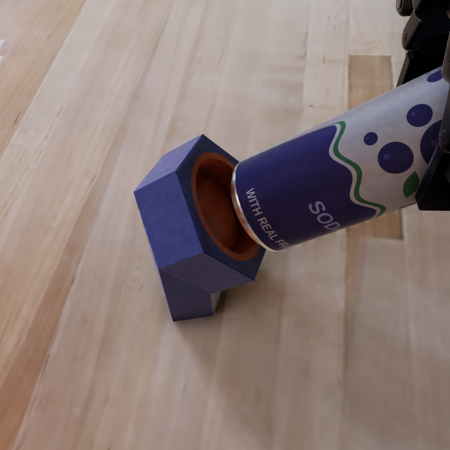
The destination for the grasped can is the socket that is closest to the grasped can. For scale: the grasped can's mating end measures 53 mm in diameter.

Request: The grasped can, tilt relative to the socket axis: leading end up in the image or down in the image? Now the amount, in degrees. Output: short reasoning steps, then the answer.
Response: Leading end at (253, 208)
50 mm back along its center line: (338, 173)
If it were straight, that would be at (337, 175)
The difference has a component of 0.7 px up in the image
At about 2.01 px/mm, that's 0.7 / 2.01 = 0.3 mm
Its back end leans asin(0.3 / 50) = 0° that way
So: 0 deg
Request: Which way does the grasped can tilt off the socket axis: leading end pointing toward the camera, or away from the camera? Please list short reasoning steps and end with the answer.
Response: If it were straight, the grasped can would be seen about 62° from end-on
It's seen about 65° from end-on
Its back end leans 65 - 62 = 3° away from the camera, so its leading end points toward the camera
So: toward
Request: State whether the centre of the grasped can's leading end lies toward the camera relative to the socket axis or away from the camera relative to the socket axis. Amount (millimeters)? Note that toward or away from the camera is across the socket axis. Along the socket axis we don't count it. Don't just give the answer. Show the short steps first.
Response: Leading end at (253, 208), socket at (228, 205)
Gap along the axis ≈ 6.4 mm
Pushed straight in, it lands at (243, 212)
Its miss has a component of 11.1 px away from the camera
Scale that way ≈ 0.9 px/mm
Offset = 11.1 / 0.9 = 12.3 mm
So: away, 12.3 mm
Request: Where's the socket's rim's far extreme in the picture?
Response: (250, 196)
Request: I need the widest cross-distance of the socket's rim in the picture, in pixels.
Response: 102 px
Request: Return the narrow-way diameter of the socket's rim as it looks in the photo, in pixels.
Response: 51 px
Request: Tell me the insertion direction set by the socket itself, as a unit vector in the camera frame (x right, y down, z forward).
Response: [-0.72, 0.35, 0.61]
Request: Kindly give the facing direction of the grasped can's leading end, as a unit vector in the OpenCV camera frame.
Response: [-0.74, 0.36, 0.57]
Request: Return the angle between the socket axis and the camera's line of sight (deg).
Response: 60 deg
